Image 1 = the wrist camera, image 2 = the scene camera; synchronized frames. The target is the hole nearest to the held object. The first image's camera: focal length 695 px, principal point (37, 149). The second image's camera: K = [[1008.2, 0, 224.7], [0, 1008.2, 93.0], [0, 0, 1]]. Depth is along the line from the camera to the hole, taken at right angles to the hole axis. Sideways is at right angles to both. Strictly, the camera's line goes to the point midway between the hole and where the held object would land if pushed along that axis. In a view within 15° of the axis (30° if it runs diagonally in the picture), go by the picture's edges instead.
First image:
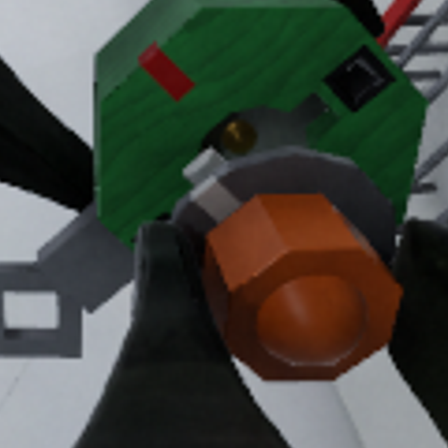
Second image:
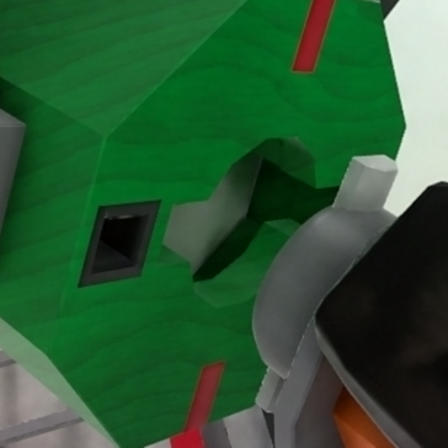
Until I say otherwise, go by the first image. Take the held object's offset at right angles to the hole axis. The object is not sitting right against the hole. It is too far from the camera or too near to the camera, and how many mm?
Too far from the camera, by 1 mm.
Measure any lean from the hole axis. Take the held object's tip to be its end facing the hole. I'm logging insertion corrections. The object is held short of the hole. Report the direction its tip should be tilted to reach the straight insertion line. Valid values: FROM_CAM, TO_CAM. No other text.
FROM_CAM
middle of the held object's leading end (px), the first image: (253, 211)
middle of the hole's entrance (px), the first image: (256, 163)
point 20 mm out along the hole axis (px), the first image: (283, 206)
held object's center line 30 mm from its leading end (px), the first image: (307, 311)
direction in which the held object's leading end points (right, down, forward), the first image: [0.00, -0.44, 0.90]
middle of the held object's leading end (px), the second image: (311, 275)
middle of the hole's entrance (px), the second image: (256, 222)
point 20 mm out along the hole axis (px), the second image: (373, 289)
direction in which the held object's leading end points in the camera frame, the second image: [-0.68, -0.42, 0.60]
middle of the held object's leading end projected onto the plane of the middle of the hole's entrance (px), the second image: (230, 228)
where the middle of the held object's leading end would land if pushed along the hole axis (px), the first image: (237, 181)
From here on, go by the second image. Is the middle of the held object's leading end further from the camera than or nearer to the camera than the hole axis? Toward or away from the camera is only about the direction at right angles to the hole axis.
nearer
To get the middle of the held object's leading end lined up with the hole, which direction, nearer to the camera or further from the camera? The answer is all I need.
further
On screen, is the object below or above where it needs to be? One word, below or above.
below
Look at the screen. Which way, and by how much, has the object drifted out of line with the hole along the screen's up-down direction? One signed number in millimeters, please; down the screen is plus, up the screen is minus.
+2 mm
